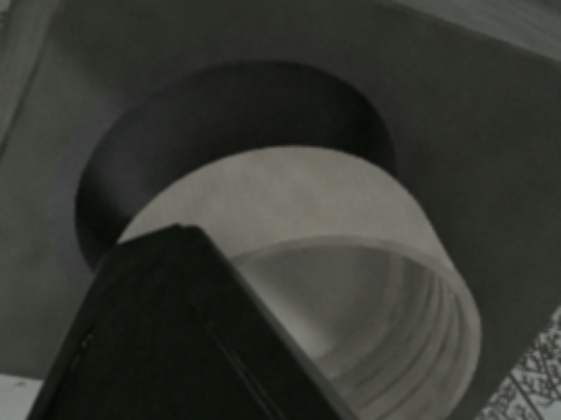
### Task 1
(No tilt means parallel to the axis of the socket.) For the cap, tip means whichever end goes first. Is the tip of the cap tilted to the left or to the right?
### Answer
The tip is tilted to the right.
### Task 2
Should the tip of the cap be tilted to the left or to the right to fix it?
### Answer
The tip should be tilted to the left.
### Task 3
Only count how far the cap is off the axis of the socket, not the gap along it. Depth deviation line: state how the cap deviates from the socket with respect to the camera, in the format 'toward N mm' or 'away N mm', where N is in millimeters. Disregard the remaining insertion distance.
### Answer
away 4.8 mm
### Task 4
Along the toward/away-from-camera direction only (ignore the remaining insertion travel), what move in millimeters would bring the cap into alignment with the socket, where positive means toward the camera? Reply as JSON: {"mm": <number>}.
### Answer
{"mm": 4.8}
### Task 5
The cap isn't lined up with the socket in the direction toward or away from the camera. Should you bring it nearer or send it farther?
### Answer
Nearer
